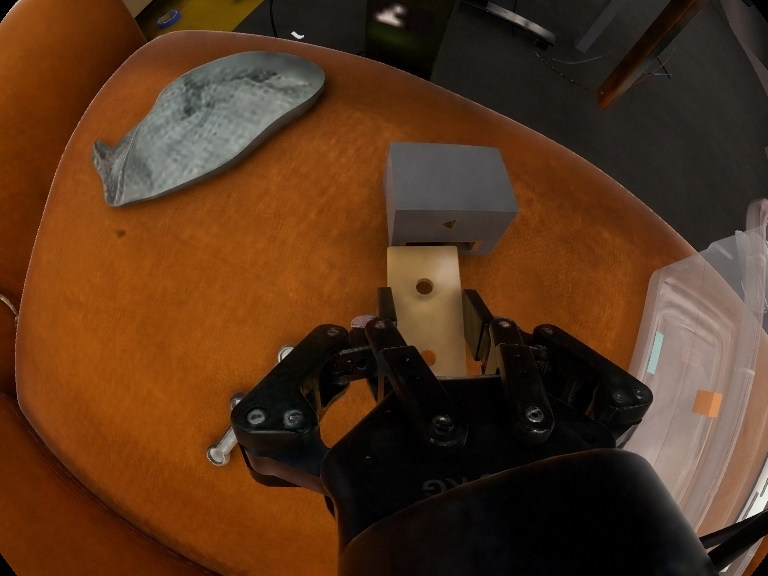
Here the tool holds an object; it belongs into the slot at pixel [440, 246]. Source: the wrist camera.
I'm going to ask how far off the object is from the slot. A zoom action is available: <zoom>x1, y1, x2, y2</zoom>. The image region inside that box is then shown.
<zoom>320, 210, 500, 390</zoom>
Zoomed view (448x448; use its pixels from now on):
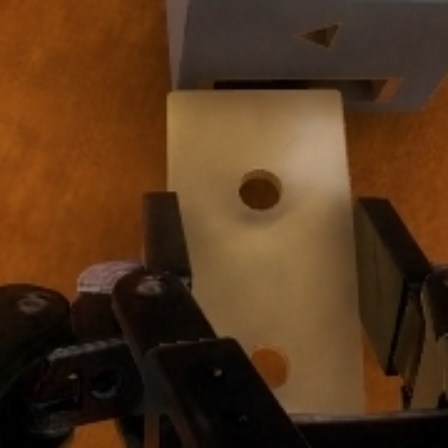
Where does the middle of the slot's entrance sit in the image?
(299,91)
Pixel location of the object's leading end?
(253,98)
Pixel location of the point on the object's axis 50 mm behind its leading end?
(263,311)
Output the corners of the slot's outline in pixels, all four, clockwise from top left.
(214,80), (388,79), (375,101), (209,103)
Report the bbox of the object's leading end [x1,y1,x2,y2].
[167, 88, 341, 108]
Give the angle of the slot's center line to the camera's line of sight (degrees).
62.2°
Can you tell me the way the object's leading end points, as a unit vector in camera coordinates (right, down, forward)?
[0.00, -0.94, 0.35]
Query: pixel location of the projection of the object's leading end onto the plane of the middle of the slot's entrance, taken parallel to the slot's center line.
(252,92)
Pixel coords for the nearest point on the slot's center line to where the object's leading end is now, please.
(299,97)
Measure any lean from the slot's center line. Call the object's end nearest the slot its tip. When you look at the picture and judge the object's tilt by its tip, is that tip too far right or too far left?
The tip is too far right.
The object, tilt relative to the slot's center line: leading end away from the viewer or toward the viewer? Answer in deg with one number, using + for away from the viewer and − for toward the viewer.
-0.6
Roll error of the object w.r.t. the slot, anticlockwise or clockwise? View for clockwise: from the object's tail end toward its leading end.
Anticlockwise
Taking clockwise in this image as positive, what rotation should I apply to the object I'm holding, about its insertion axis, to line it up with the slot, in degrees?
+5.1°
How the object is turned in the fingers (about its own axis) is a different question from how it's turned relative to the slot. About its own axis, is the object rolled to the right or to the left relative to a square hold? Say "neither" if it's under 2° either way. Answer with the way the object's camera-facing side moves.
Left
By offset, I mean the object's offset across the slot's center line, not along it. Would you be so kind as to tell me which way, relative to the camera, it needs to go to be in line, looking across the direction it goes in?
Away from the camera
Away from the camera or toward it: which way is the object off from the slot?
toward
